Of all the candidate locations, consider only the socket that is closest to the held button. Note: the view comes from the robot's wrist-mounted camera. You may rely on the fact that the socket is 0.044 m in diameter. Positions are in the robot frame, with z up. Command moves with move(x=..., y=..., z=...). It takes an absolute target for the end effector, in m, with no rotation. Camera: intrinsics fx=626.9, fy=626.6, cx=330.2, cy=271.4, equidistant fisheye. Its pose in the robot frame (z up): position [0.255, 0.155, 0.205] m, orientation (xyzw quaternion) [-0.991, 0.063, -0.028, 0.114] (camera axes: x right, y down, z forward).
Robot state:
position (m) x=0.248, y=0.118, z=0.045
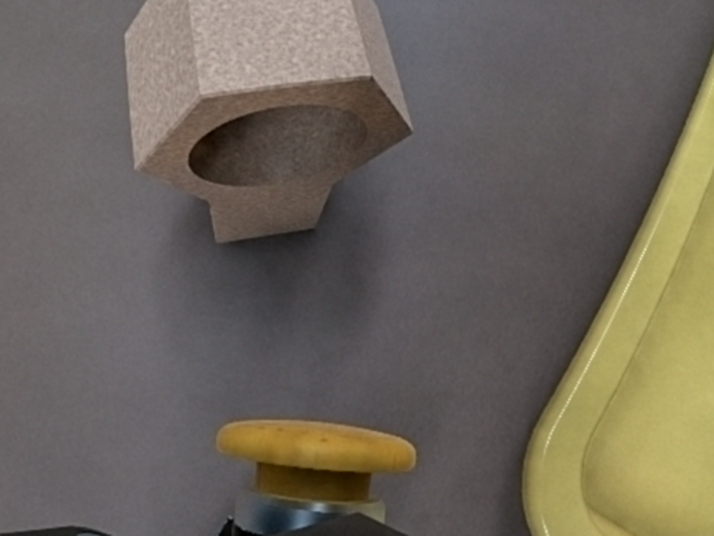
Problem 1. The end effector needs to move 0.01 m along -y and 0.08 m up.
move(x=0.248, y=0.108, z=0.125)
